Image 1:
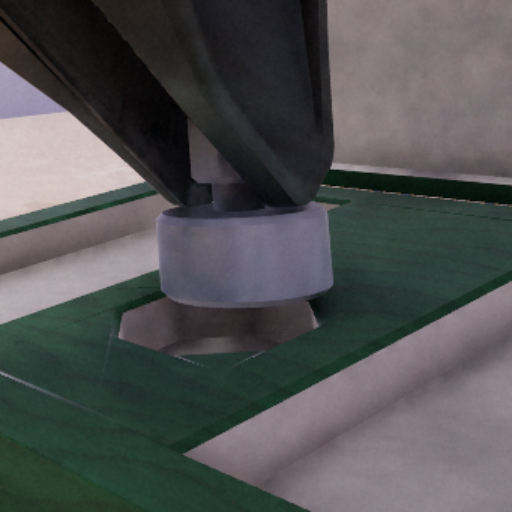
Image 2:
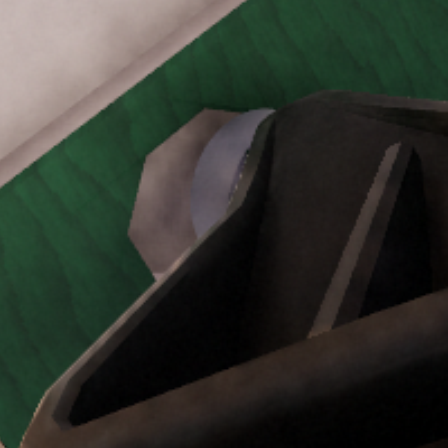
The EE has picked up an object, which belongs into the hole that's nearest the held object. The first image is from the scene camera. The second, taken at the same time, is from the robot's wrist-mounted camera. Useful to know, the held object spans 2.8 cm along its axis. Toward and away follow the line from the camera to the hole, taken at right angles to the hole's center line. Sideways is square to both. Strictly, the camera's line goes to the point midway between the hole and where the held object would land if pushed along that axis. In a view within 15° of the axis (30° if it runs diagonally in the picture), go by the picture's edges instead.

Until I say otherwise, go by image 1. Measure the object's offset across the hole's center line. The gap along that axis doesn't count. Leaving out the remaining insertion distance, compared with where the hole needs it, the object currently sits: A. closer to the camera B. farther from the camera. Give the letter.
B

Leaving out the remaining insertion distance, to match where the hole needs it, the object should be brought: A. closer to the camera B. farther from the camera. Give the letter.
A

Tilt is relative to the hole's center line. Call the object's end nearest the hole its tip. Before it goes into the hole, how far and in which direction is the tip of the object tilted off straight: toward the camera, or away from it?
7° toward the camera

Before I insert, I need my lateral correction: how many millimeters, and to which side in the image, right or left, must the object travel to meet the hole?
5.0 mm, left
